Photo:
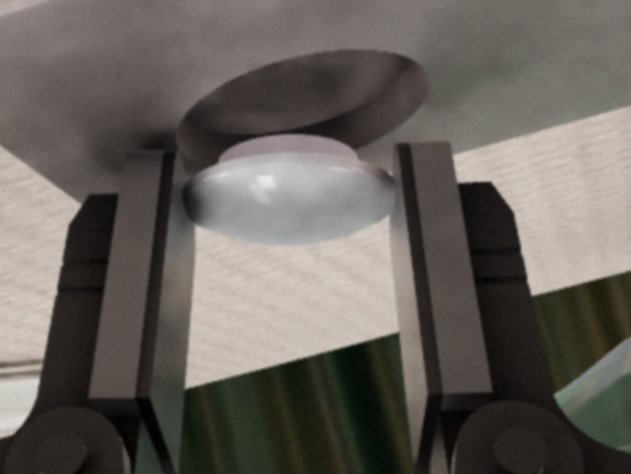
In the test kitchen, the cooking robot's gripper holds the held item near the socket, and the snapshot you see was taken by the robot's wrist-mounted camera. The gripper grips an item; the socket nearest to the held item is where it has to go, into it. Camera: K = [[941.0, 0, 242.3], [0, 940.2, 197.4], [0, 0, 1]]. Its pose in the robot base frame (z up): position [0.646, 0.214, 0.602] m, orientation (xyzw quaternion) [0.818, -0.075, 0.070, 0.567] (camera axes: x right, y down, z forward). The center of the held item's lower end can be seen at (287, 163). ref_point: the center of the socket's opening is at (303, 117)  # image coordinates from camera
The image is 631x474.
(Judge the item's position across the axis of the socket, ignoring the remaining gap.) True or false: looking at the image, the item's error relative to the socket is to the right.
False

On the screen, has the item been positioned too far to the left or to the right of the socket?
It has been positioned too far to the left.

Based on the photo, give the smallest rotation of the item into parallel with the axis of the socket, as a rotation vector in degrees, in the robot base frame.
[0, 11, 0]

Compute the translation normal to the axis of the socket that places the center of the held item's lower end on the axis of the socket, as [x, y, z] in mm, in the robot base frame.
[3.1, 3.6, 0.0]

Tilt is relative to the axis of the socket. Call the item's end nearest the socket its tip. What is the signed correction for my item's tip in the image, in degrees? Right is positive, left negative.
-11°

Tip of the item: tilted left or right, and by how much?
Right by 11°

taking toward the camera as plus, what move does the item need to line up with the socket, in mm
+3.2 mm

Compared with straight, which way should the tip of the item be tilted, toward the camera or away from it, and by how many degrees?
Toward the camera, 2°

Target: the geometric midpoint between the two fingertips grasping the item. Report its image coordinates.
(289, 225)

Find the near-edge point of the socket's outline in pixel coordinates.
(290, 58)

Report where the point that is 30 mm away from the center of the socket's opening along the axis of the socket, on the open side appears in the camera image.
(356, 330)

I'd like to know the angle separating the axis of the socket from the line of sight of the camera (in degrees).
66

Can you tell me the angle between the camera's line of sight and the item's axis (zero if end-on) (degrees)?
67

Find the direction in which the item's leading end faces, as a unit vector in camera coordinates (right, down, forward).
[-0.01, -0.93, 0.36]

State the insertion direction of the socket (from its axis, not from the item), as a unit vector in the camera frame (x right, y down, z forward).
[-0.20, -0.92, 0.35]

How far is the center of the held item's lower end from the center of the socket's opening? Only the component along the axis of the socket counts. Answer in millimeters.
4.7 mm

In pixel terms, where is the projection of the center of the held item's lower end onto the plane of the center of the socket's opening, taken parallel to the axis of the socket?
(280, 133)
